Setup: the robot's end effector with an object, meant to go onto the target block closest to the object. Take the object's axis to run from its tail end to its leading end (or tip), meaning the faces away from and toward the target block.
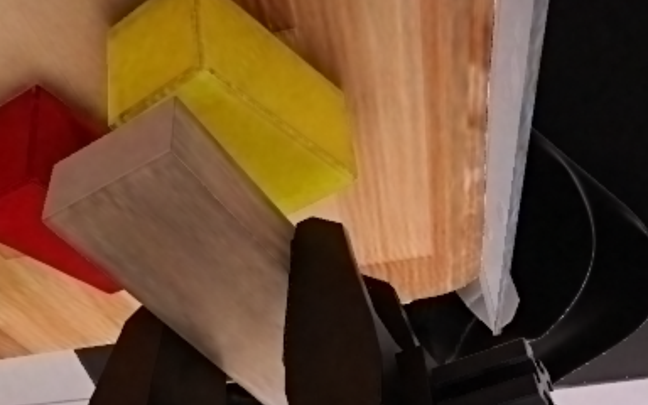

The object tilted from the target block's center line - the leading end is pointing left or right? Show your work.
Leading end at [250, 267]
10 mm back along its center line: [251, 305]
If it were straight, that would be at [254, 311]
The difference has a component of 2.2 px left
At about 4.98 px/mm, that's 2.2 / 4.98 = 0.4 mm
Its tail end leans asin(0.4 / 10) = 2° that way, so its leading end points right
So: Right
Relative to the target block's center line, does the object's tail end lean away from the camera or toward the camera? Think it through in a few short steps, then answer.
If it were straight, the object would be seen about 63° from end-on
It's seen about 49° from end-on
Its tail end leans 63 - 49 = 14° toward the camera, so its leading end points away from the camera
So: Toward
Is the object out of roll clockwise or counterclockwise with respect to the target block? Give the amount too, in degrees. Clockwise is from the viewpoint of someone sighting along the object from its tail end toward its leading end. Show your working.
Across its leading end, its midline runs from [196, 291] to [309, 241]
Matched to the target block, that would run from [200, 294] to [305, 237]
So it's rolled about 6° clockwise
So: 6° clockwise
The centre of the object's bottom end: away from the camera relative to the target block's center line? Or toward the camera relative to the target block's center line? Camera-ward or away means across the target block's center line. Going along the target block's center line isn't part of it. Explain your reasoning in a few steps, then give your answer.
Leading end at [250, 267], target block at [241, 158]
Gap along the axis ≈ 30.4 mm
Pushed straight on, it lands at [241, 148]
Its miss has a component of 10.0 px toward the camera
Scale that way ≈ 2.53 px/mm
Offset = 10.0 / 2.53 = 4.0 mm
So: Toward
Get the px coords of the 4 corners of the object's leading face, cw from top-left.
[53, 163], [175, 92], [406, 349], [301, 385]
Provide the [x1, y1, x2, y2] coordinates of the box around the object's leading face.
[53, 92, 406, 385]
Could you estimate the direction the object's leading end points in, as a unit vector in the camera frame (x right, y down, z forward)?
[0.02, -0.72, 0.69]
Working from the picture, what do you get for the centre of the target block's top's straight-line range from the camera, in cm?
18.5 cm
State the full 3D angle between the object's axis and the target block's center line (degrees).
14
